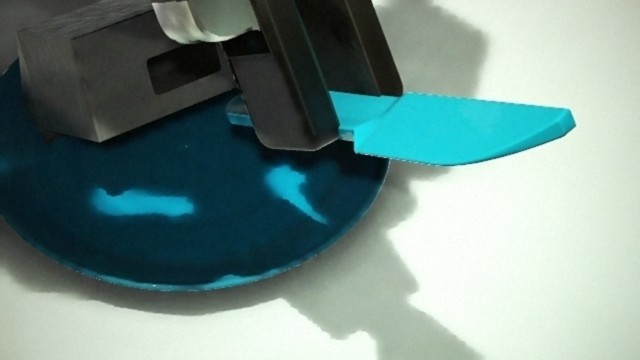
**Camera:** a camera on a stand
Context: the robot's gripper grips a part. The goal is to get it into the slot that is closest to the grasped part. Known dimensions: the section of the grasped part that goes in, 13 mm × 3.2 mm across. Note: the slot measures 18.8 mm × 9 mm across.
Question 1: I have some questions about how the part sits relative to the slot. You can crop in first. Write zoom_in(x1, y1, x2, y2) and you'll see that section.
zoom_in(40, 0, 370, 330)
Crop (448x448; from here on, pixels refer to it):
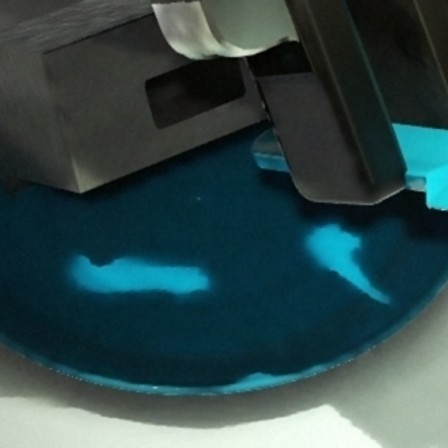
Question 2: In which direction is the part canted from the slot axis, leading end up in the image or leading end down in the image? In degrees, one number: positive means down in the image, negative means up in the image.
2
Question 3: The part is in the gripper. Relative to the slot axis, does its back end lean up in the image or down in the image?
up
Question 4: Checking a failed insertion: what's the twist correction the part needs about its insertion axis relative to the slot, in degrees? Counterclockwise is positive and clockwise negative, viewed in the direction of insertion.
-11°
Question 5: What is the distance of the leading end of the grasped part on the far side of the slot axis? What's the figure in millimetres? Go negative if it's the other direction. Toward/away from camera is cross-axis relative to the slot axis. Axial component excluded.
-0.7
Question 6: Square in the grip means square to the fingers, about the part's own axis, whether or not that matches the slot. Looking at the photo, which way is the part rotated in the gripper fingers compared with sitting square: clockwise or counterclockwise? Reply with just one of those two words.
counterclockwise
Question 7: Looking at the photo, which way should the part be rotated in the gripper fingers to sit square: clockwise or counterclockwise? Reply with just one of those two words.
clockwise
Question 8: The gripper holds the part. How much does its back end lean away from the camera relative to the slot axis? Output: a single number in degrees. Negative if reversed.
-1
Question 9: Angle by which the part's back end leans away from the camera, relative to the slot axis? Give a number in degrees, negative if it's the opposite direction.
-1
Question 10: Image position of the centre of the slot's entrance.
(195, 88)
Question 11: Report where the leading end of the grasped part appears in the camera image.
(269, 138)
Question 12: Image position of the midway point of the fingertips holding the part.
(396, 165)
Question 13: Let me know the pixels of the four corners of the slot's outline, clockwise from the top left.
(142, 81), (234, 46), (247, 95), (156, 131)
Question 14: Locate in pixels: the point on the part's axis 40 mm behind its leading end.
(407, 155)
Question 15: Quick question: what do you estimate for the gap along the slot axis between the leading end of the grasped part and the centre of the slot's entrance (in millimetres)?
27.1 mm
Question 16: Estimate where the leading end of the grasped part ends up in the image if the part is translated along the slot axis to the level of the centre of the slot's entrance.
(186, 122)
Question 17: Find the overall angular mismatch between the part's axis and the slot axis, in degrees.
2°
